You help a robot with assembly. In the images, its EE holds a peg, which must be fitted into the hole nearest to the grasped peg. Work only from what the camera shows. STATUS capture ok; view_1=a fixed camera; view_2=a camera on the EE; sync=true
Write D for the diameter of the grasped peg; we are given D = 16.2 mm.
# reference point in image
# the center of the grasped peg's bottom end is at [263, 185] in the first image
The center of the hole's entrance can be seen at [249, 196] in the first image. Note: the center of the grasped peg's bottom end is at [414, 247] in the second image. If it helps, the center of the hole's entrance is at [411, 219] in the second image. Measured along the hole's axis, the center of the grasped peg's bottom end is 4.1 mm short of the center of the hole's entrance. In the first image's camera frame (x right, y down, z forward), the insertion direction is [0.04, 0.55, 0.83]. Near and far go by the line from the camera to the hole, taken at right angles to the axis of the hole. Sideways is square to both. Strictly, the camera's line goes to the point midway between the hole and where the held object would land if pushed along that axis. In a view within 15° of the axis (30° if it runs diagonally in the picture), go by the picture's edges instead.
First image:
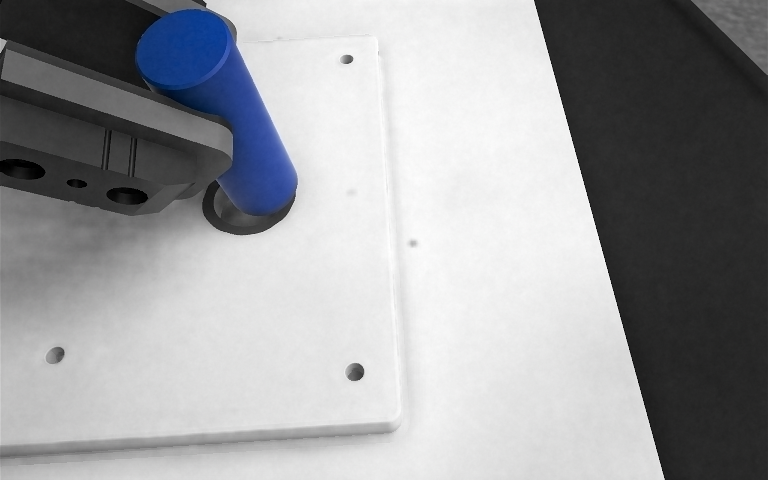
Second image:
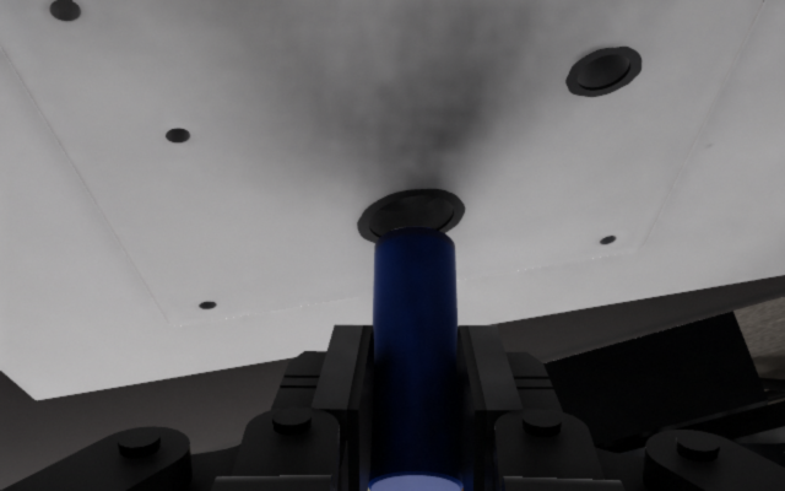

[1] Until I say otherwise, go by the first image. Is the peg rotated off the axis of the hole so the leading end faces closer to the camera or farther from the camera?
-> farther
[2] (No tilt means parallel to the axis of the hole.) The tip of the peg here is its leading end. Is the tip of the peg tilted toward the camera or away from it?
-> away
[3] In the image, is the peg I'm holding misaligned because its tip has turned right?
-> Yes
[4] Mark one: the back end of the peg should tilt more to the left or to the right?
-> right
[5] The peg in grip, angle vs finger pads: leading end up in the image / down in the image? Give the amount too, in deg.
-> 0°
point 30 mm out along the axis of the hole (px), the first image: [217, 104]
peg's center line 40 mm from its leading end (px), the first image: [201, 79]
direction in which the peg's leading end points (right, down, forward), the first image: [0.11, 0.38, 0.92]
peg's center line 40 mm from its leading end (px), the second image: [415, 439]
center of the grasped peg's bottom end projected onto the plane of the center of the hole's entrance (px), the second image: [411, 229]
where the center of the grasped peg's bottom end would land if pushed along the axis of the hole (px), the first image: [267, 195]
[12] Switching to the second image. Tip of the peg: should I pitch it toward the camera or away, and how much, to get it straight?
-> Toward, 5°
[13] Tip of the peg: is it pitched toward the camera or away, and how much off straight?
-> Away, 5°
